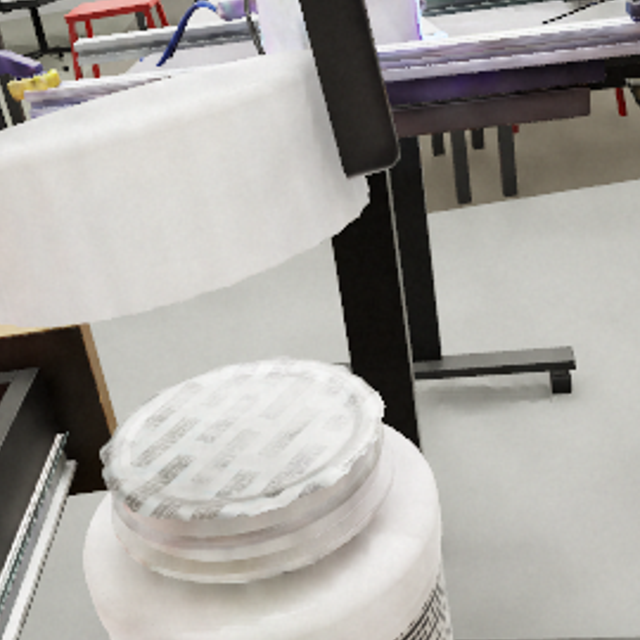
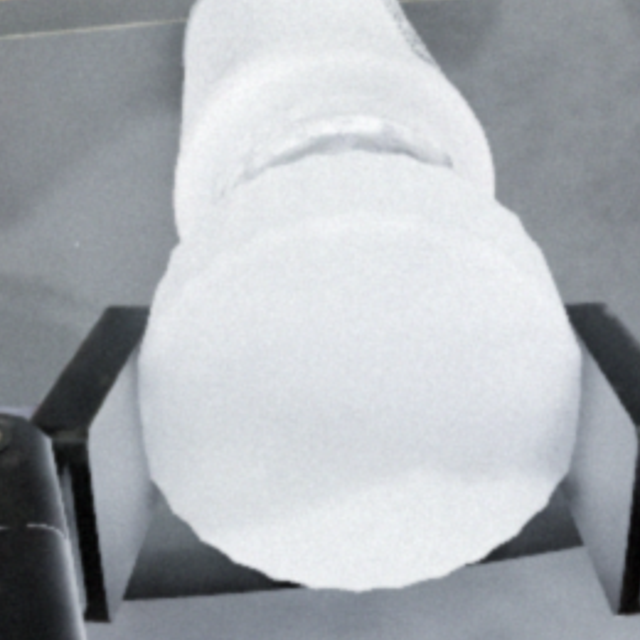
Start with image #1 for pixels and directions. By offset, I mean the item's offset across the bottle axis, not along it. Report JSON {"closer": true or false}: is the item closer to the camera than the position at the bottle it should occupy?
{"closer": false}
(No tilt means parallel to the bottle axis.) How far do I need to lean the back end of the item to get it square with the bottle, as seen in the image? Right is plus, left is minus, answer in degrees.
5°
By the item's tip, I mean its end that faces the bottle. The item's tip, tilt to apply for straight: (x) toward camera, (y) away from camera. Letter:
y
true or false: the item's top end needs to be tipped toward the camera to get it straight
true
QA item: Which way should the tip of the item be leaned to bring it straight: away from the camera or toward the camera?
The tip should be leaned 7° away from the camera.
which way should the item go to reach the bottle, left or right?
right
